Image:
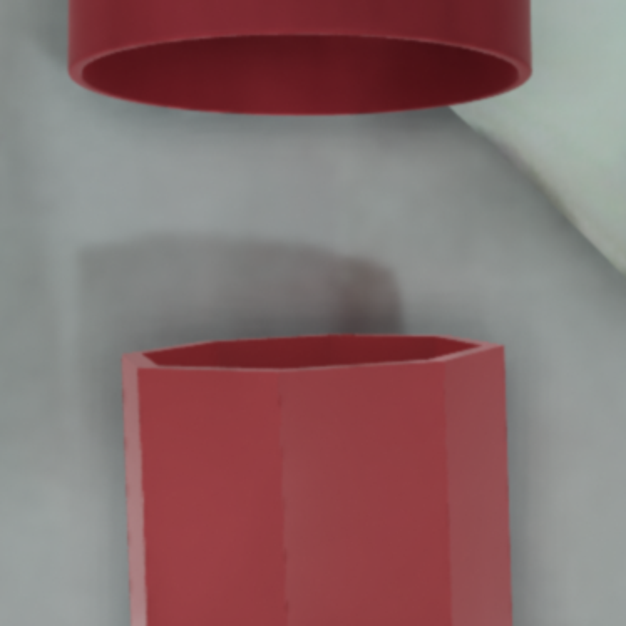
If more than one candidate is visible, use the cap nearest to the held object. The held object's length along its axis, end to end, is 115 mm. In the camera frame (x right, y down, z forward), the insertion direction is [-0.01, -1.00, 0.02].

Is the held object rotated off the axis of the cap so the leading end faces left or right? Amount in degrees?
1° left
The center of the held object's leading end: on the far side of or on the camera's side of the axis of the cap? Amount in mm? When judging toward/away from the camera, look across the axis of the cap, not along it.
0 mm
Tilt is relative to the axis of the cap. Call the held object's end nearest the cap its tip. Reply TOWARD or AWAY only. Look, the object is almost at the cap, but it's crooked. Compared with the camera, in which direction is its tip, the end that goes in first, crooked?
TOWARD
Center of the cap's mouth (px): (302, 81)
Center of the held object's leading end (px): (310, 349)
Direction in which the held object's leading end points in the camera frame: [-0.03, -1.00, -0.02]
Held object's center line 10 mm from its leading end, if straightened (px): (311, 485)
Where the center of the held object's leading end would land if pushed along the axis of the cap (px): (307, 81)
